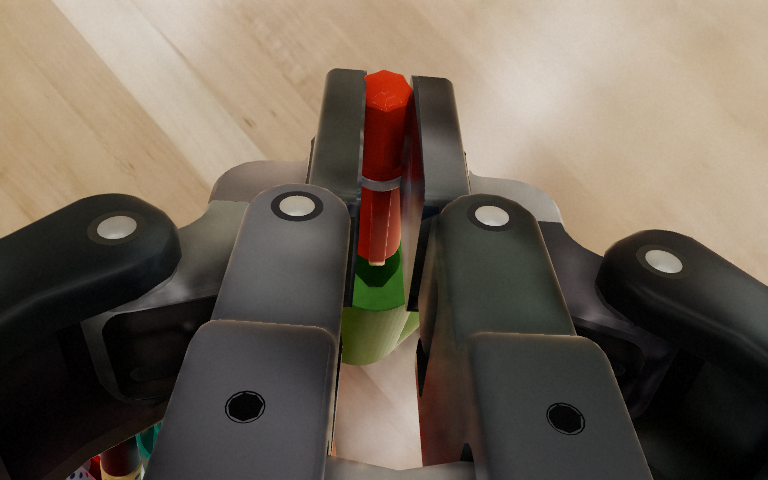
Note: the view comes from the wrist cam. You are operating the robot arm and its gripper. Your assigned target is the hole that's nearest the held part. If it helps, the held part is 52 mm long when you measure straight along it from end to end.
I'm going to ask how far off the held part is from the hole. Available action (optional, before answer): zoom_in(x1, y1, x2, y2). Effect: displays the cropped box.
zoom_in(260, 70, 520, 330)
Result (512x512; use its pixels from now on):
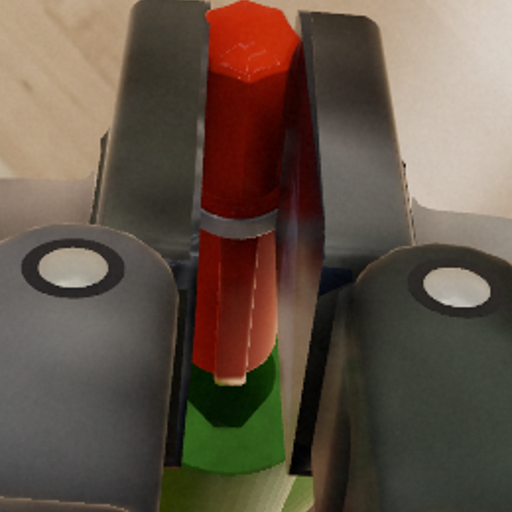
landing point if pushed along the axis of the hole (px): (211, 404)
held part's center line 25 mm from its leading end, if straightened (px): (256, 224)
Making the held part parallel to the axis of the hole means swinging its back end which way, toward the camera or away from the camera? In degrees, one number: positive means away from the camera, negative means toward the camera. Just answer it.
+1
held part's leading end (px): (227, 338)
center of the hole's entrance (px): (225, 374)
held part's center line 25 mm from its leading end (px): (235, 223)
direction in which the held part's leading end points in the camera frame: [-0.04, 0.46, 0.89]
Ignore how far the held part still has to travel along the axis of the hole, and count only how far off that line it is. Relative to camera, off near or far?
Near
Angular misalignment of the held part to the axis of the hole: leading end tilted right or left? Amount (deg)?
right, 5°
